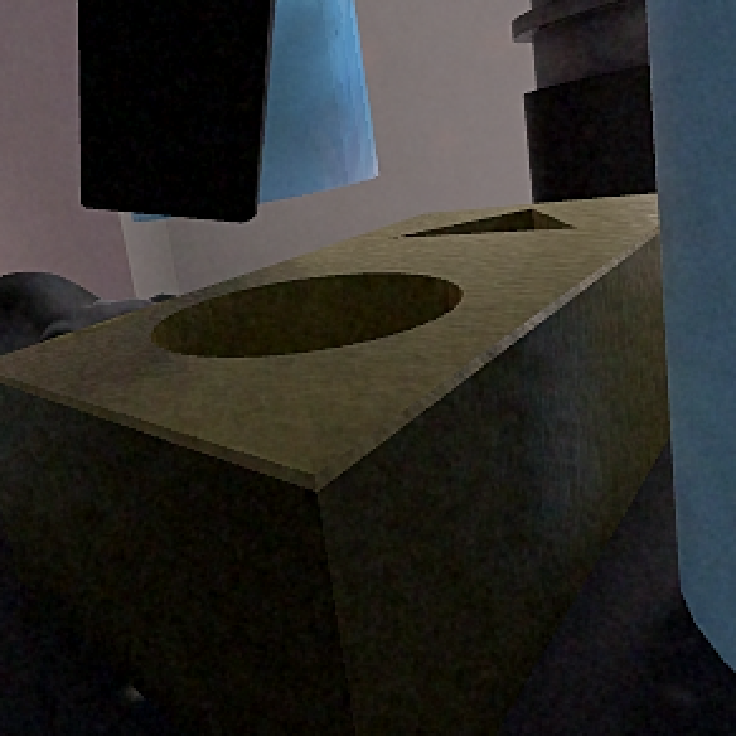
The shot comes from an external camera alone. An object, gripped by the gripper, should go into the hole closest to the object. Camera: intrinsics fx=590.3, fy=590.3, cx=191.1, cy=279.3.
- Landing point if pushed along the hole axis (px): (267, 288)
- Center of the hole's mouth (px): (298, 307)

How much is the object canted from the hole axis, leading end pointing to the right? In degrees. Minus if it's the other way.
0.3

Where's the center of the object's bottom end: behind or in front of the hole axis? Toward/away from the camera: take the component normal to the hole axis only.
Behind

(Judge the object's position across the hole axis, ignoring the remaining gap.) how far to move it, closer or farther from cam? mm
closer, 16.1 mm
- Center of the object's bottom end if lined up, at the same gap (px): (281, 197)
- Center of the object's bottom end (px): (252, 197)
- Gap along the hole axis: 15.0 mm
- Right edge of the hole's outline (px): (455, 283)
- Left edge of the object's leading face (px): (135, 219)
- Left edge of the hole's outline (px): (152, 329)

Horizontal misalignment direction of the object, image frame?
left

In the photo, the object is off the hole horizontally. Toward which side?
The left side
